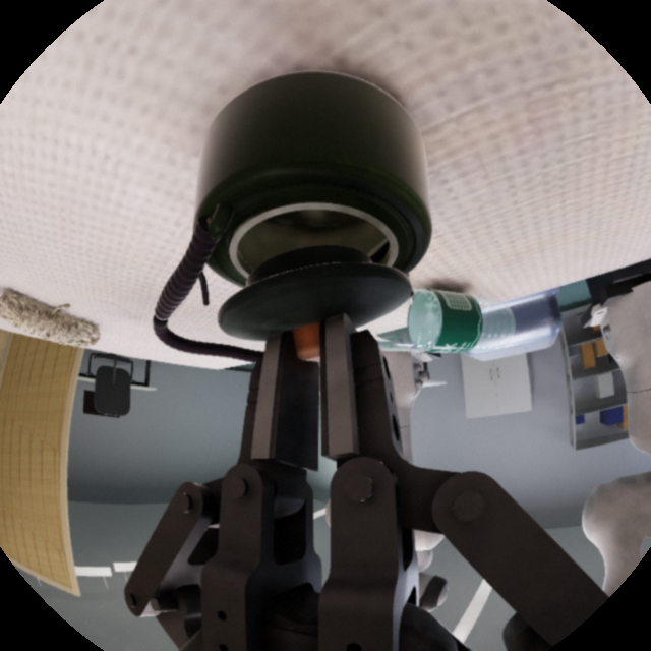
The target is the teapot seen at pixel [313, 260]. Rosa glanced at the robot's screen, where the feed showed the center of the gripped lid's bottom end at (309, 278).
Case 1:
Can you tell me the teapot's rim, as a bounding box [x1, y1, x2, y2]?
[237, 210, 390, 291]

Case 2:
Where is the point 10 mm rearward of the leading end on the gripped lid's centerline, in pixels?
(315, 306)

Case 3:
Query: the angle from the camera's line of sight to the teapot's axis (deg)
59

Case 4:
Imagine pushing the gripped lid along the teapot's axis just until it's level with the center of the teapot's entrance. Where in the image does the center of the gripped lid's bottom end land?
(309, 256)

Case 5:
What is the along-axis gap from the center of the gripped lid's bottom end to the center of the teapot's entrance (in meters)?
0.008

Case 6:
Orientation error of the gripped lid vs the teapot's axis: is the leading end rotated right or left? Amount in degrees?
9 degrees left

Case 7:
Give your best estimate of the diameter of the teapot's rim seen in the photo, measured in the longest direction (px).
154

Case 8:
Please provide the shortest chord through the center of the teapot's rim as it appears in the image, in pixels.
81

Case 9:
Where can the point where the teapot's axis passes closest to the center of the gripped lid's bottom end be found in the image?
(314, 281)

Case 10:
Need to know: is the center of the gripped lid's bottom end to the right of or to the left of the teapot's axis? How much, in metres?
0.001 m left

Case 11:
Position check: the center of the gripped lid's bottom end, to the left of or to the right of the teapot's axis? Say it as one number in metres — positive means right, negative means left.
-0.001

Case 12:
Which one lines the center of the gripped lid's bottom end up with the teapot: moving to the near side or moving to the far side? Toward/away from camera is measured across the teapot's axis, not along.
Far side

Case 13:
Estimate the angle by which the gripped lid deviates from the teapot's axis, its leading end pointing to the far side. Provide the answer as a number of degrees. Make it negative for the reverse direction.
-3

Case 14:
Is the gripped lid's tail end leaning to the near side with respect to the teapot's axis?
No
